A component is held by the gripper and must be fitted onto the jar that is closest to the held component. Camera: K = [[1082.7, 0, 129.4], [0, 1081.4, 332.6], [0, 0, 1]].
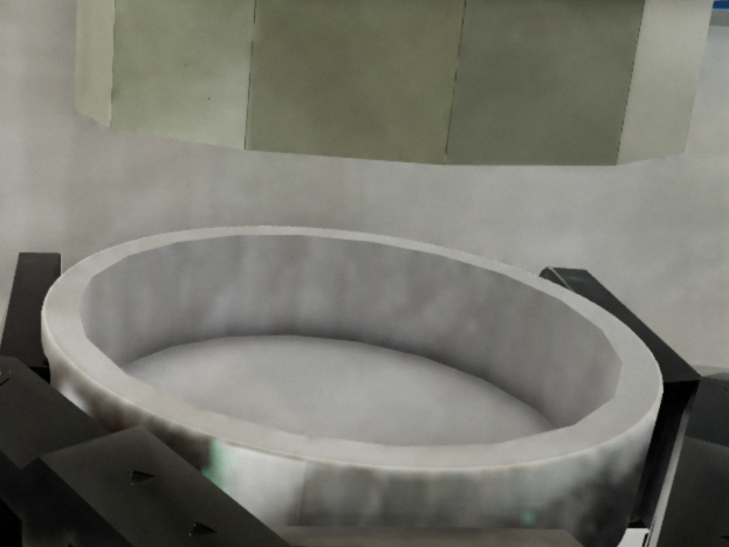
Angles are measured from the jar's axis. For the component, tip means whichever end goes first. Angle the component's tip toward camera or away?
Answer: away
